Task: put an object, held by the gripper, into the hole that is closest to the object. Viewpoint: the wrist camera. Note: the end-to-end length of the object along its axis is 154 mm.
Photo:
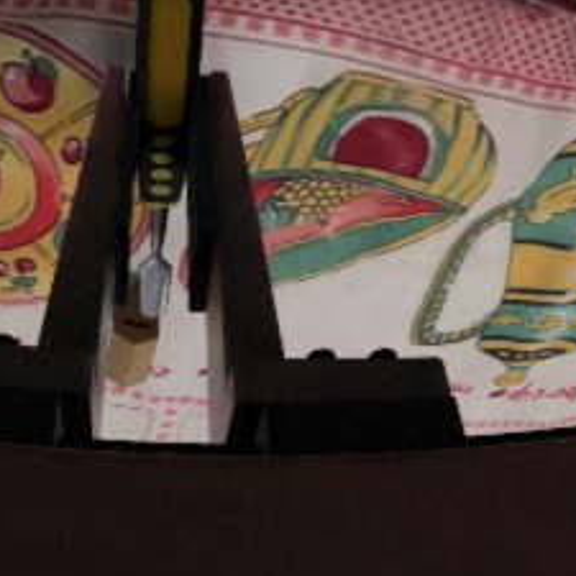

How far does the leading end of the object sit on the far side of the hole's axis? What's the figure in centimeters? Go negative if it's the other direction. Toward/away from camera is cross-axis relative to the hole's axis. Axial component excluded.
-0.6
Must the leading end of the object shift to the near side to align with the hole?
No
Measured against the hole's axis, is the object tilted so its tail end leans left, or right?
Left
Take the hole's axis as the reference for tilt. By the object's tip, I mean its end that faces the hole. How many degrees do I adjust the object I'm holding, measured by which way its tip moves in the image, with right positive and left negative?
-6.9°
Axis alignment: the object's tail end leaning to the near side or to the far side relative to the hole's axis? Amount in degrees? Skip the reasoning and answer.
Near side, 6.0°
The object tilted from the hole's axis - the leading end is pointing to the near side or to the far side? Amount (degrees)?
Far side, 6.0°
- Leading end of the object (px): x=152, y=316
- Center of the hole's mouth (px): x=136, y=324
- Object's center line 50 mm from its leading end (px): x=160, y=187
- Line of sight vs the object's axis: 34.9°
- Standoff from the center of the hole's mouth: 1.3 cm
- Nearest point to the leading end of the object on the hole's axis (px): x=143, y=296
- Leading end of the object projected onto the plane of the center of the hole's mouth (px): x=145, y=344
